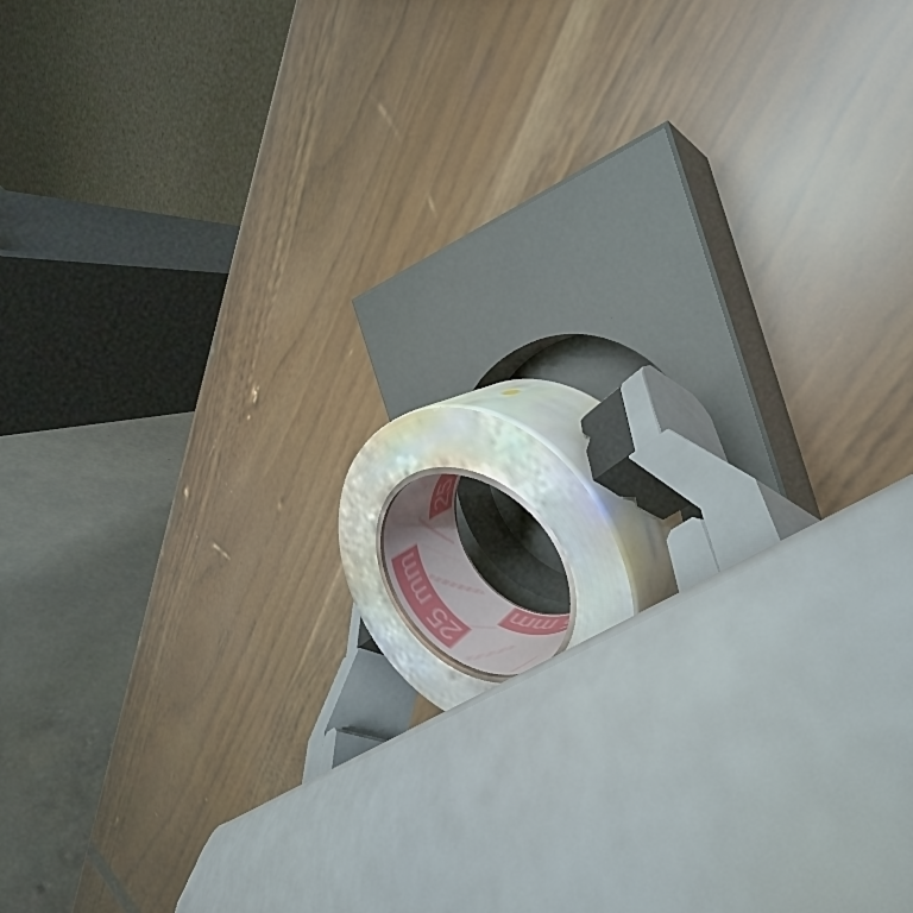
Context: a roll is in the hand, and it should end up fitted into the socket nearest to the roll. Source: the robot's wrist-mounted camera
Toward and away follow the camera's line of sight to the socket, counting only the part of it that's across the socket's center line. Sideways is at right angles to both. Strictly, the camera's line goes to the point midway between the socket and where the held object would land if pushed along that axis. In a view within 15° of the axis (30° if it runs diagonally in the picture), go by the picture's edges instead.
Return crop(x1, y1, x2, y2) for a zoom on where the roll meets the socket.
crop(240, 150, 790, 700)
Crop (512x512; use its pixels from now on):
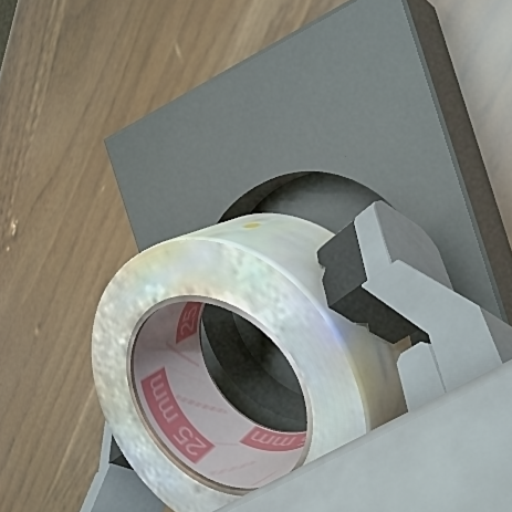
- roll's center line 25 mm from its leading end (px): (217, 391)
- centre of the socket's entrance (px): (302, 301)
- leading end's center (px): (273, 350)
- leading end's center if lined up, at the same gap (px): (266, 319)
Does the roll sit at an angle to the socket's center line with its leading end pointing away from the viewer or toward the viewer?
toward
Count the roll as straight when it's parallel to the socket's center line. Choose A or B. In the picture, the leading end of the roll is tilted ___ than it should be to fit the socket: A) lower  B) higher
B
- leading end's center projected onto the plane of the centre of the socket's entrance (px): (308, 329)
